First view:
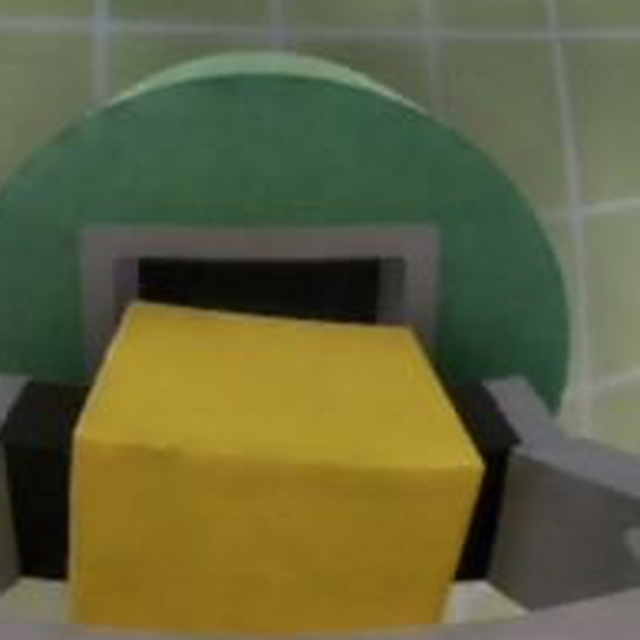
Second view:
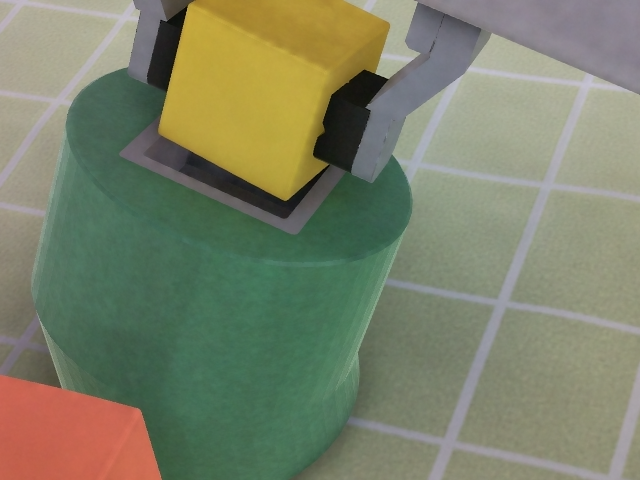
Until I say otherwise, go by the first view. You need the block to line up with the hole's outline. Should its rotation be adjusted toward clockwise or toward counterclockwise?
It should be adjusted toward counterclockwise.

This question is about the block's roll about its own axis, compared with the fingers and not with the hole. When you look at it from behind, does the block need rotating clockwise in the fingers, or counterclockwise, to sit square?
counterclockwise

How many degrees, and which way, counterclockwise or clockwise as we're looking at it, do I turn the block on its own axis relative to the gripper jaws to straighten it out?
6 degrees counterclockwise

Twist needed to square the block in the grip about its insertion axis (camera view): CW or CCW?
CCW

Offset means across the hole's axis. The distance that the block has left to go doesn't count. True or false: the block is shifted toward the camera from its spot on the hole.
False

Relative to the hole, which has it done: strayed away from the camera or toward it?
away
